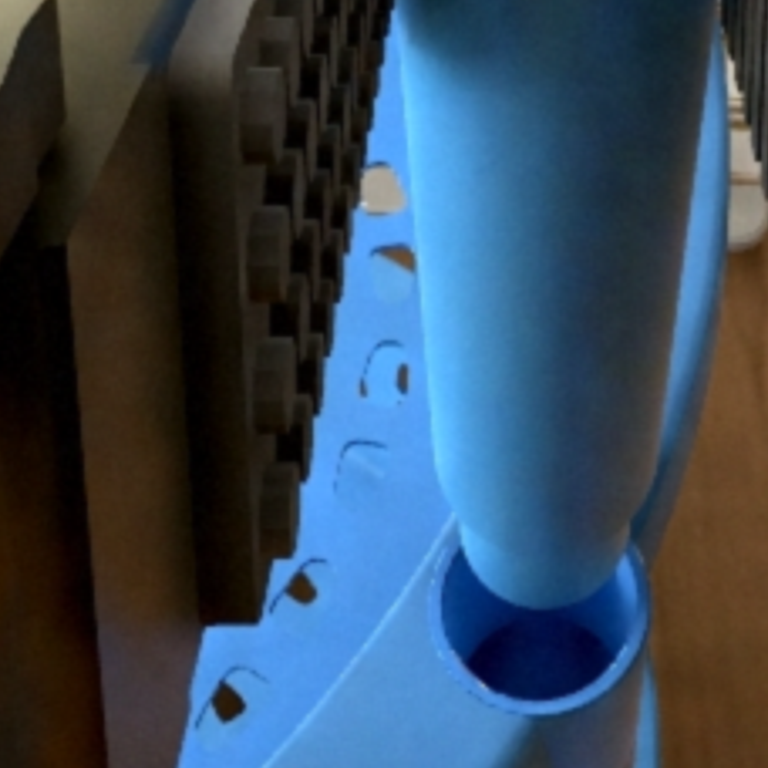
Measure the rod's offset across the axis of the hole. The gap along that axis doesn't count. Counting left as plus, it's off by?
-0.7 mm

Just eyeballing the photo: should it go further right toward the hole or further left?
It should go further left.

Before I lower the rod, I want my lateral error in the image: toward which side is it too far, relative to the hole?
The right.

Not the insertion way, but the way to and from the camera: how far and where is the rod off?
5.7 mm too far from the camera

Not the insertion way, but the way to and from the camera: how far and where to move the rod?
5.7 mm closer to the camera

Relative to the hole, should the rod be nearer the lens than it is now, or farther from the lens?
Nearer

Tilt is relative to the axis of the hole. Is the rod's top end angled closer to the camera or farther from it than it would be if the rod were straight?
It's angled closer to the camera.

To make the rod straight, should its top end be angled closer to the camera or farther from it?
It should be angled farther from the camera.
